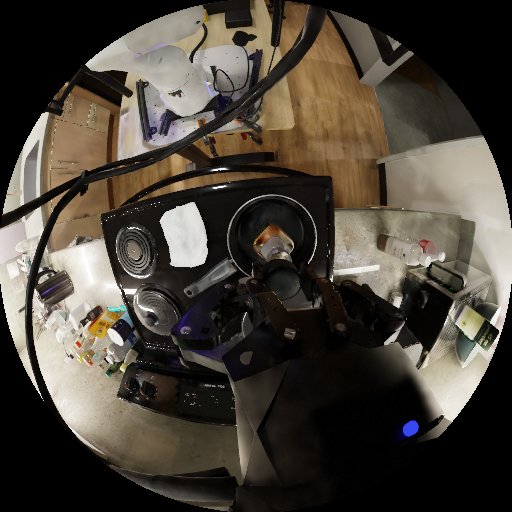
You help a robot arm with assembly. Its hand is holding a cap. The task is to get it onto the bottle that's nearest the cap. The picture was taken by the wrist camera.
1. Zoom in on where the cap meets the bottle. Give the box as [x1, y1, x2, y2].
[230, 210, 330, 310]
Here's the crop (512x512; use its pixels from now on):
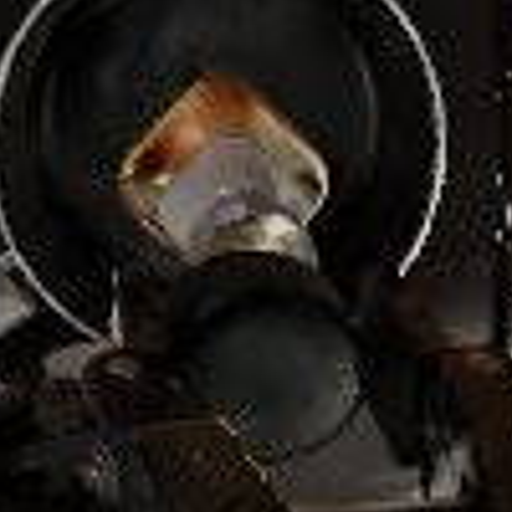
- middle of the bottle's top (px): [256, 268]
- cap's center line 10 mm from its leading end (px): [258, 361]
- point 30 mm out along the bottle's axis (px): [269, 309]
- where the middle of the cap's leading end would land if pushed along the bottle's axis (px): [225, 234]
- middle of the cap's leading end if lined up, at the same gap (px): [292, 380]

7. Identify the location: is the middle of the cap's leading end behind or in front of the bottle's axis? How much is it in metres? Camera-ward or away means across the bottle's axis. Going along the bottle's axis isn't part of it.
0.0118 m in front

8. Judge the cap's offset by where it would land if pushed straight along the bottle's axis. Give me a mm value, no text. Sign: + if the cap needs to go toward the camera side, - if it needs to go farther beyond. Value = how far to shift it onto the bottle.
-11.8

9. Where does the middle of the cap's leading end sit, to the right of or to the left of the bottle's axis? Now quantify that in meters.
0.0053 m left

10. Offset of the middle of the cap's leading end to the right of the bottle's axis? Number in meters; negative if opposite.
-0.0053
